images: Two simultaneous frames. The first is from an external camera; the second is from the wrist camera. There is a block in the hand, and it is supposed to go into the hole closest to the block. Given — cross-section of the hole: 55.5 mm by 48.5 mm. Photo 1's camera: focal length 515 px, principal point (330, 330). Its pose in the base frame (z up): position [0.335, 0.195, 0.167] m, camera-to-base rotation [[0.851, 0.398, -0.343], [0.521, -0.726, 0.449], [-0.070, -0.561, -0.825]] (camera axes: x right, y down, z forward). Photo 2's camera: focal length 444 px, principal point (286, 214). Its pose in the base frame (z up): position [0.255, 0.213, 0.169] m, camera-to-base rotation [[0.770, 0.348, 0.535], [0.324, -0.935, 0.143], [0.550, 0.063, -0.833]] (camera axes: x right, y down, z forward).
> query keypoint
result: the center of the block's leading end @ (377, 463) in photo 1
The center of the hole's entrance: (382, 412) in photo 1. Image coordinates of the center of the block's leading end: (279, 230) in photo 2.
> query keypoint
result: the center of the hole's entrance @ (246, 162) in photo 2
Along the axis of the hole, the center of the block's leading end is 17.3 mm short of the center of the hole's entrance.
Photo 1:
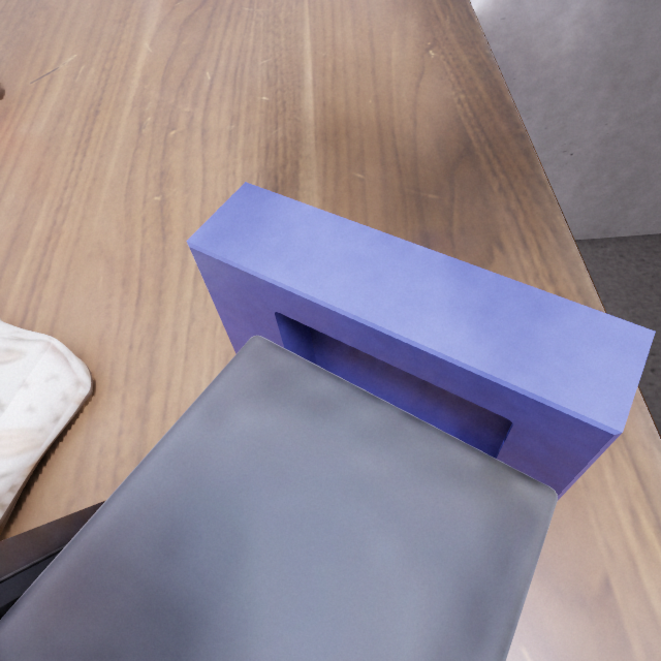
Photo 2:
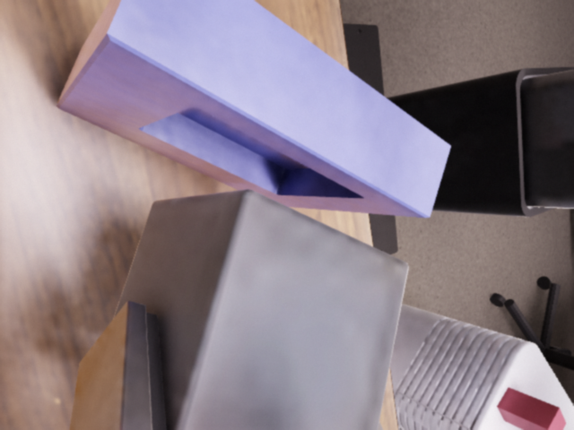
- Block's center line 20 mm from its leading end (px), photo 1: (324, 555)
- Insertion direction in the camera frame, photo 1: [0.52, -0.73, 0.45]
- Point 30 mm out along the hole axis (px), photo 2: (212, 257)
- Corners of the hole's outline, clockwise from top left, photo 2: (137, 128), (194, 105), (366, 198), (277, 195)
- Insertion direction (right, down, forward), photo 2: [0.32, -0.94, 0.14]
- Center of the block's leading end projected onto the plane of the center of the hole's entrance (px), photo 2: (299, 171)
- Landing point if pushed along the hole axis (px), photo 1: (416, 394)

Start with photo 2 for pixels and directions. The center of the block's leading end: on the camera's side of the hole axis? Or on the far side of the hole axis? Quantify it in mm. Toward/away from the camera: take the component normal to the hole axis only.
11.2 mm to the camera's side

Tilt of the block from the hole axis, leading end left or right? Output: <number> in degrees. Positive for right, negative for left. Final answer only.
-4

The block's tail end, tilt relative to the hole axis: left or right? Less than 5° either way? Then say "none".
none

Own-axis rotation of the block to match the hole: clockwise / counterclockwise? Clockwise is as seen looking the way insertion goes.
Counterclockwise

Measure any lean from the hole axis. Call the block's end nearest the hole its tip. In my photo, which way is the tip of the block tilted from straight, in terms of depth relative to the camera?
Away from the camera

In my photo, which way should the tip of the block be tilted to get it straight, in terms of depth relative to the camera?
Toward the camera

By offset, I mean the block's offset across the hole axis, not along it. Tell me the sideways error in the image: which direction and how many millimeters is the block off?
Right, 15.2 mm

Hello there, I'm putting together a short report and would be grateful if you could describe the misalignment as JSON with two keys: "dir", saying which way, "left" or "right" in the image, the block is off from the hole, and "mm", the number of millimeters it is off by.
{"dir": "right", "mm": 15.2}
